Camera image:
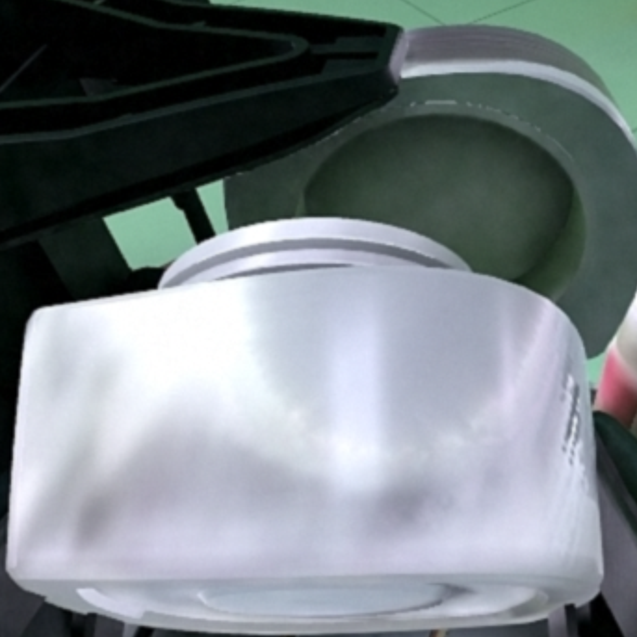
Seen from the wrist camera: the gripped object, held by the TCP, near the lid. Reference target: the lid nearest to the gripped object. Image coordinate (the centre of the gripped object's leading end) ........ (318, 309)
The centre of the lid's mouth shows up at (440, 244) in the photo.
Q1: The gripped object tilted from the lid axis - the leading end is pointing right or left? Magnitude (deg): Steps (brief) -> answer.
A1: Leading end at (318, 309)
30 mm back along its center line: (320, 584)
If it were straight, that would be at (285, 546)
The difference has a component of 29.8 px right
At about 10.91 px/mm, that's 29.8 / 10.91 = 2.7 mm
Its back end leans asin(2.7 / 30) = 5° that way, so its leading end points left
Answer: 5° left
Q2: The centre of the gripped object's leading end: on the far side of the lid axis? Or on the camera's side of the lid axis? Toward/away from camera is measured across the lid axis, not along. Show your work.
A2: Leading end at (318, 309), lid at (440, 244)
Gap along the axis ≈ 17.4 mm
Pushed straight in, it lands at (331, 217)
Its miss has a component of 21.4 px towards the camera
Scale that way ≈ 6.27 px/mm
Offset = 21.4 / 6.27 = 3.4 mm
Answer: camera's side
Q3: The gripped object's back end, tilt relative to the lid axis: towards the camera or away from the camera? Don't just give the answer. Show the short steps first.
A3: If it were straight, the gripped object would be seen about 43° from end-on
It's seen about 62° from end-on
Its back end leans 62 - 43 = 19° away from the camera, so its leading end points towards the camera
Answer: away
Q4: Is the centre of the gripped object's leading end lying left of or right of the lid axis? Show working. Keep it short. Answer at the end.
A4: Leading end at (318, 309), lid at (440, 244)
Gap along the axis ≈ 17.4 mm
Pushed straight in, it lands at (331, 217)
Its miss has a component of 110.3 px left
Scale that way ≈ 7.85 px/mm
Offset = 110.3 / 7.85 = 14.1 mm
Answer: left
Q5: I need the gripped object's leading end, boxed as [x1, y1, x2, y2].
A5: [156, 217, 480, 373]
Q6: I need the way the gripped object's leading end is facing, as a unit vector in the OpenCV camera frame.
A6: [0.00, -0.91, 0.41]
